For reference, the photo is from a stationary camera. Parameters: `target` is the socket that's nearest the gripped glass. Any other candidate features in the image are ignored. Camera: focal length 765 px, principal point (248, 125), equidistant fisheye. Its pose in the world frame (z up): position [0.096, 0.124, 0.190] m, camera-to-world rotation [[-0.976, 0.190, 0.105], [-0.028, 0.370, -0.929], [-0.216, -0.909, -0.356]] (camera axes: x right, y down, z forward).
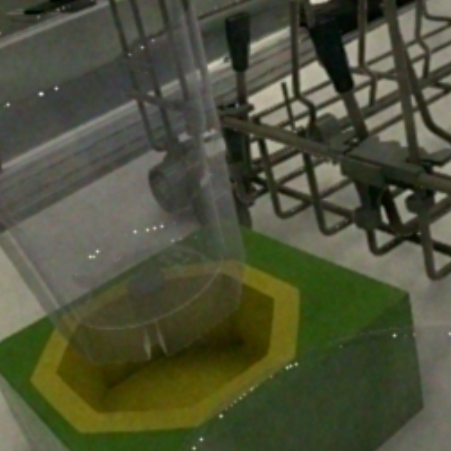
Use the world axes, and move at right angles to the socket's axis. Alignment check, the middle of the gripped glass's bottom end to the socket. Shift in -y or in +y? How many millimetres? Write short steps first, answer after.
Move right ≈ -0.2 mm, along [-0.95, -0.31, 0.00]
Move away from the camera ≈ -11.6 mm, along [0.31, -0.95, 0.00]
y: -0.2 × -0.31 + -11.6 × -0.95 = 11.1 mm
Final answer: +y, 11.1 mm
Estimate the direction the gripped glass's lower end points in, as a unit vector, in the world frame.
[-0.05, -0.08, -1.00]
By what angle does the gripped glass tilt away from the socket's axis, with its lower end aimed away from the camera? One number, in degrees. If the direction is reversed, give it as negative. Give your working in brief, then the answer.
If it were straight, the gripped glass would be seen about 59° from end-on
It's seen about 56° from end-on
Its rear end leans 59 - 56 = 3° toward the camera, so its lower end points away from the camera
Final answer: 3
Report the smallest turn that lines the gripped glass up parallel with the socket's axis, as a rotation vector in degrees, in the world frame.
[4, -3, 0]
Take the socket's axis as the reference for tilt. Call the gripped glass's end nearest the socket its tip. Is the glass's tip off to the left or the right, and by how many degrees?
The right, 4°
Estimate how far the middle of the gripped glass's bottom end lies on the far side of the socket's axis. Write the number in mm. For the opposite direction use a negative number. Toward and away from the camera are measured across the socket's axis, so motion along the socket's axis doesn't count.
11.6
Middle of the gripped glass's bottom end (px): (152, 295)
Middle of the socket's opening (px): (165, 336)
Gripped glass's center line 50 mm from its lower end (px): (97, 165)
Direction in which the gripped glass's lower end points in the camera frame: [0.26, 0.87, 0.42]
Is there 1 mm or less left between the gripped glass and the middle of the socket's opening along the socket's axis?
No
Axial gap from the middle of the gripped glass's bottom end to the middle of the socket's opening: 9.1 mm
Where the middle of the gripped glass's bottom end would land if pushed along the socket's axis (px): (159, 318)
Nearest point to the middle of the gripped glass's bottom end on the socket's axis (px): (157, 314)
